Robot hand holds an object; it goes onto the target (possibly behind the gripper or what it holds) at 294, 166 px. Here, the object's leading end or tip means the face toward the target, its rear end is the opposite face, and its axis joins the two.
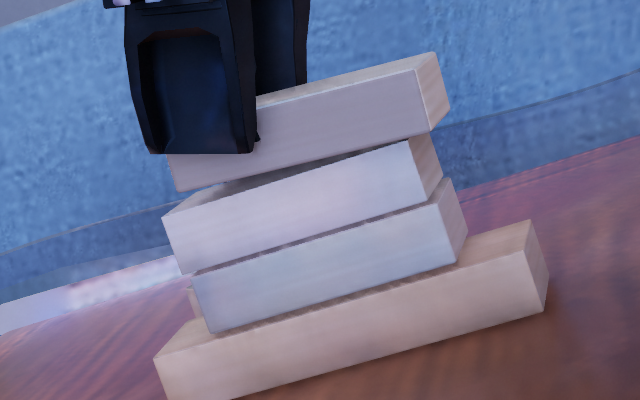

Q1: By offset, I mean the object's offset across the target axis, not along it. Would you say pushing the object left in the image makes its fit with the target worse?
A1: No
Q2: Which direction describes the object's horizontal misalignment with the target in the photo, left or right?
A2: Right
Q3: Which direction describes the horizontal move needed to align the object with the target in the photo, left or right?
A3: Left
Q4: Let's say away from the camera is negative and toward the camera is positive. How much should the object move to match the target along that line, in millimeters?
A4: -3.9 mm
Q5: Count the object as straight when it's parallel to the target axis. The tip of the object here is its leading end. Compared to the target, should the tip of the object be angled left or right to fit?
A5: Right.
